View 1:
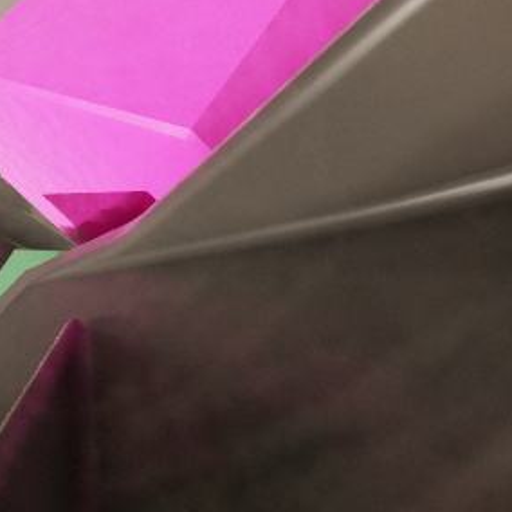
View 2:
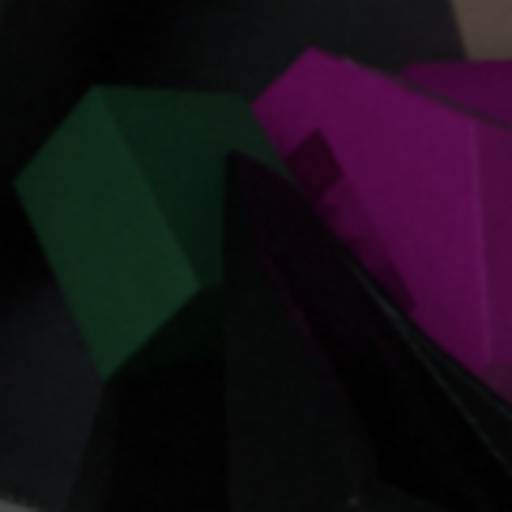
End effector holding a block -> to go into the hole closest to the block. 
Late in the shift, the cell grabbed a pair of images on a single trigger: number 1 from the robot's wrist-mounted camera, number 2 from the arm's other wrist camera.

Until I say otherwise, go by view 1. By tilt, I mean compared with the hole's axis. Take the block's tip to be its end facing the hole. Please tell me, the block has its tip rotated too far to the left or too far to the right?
Too far to the left.
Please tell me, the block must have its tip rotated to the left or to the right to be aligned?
To the right.
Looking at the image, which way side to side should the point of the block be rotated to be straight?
Right
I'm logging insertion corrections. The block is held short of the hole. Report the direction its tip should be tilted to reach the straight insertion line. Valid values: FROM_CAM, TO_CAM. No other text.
TO_CAM
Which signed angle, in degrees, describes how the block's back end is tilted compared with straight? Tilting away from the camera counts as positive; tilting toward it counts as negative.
-4°
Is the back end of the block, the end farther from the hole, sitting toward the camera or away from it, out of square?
Toward the camera
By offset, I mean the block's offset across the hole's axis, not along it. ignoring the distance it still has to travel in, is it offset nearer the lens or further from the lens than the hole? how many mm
further from the lens, 11.8 mm
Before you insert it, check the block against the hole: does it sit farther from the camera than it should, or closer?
Farther
